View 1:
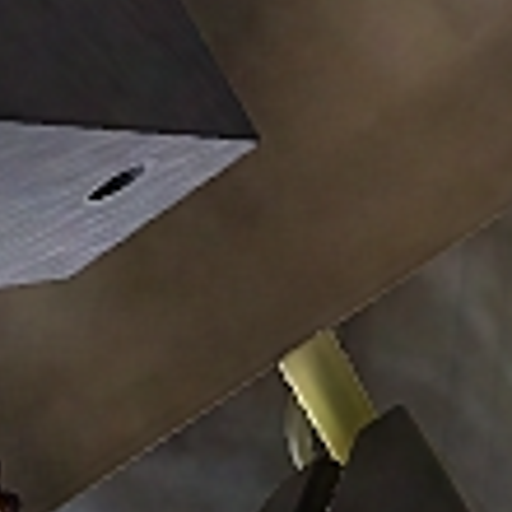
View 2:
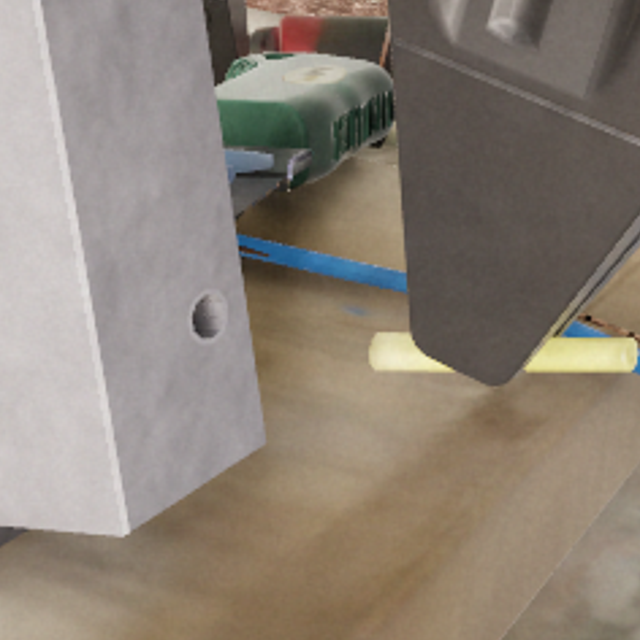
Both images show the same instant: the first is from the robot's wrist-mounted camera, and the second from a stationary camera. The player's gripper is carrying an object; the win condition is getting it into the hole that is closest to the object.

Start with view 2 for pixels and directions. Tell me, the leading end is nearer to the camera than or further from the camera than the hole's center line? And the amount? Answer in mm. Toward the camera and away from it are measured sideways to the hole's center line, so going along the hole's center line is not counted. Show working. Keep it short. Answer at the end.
View 2: leading end at [379, 351], hole at [208, 316]
View 1: leading end at [303, 345], hole at [119, 182]
Let g be the gap along the axis, d the offset away from view 2's camera, and s the offset downward in view 2
s ≈ 3.1 mm
In view 2 it looks 17.1 mm out along the axis: 0.78 g + 0.62 d - 0.01 s = 17.1
In view 1 it looks 6.3 mm across the axis (right is positive): 1.0 d + 0.05 s = 6.3
Solving: g = 17.1 mm, d = 6.1 mm
Final answer: Further, 6.1 mm
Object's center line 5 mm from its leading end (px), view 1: [338, 407]
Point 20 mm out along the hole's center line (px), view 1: [249, 428]
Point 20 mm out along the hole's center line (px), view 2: [374, 320]
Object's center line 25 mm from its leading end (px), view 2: [599, 354]
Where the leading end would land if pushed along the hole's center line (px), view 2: [243, 346]
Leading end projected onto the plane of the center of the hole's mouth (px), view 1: [194, 148]
